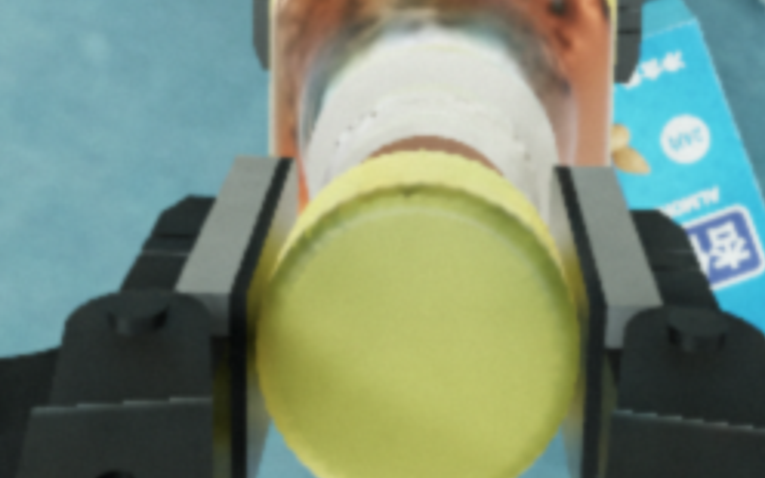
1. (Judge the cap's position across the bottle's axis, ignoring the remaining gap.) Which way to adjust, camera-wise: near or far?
Near.
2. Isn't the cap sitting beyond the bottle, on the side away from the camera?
Yes
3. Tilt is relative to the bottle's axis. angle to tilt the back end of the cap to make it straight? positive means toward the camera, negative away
-8°
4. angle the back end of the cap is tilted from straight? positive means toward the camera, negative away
+8°
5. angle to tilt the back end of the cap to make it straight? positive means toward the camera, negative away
-8°
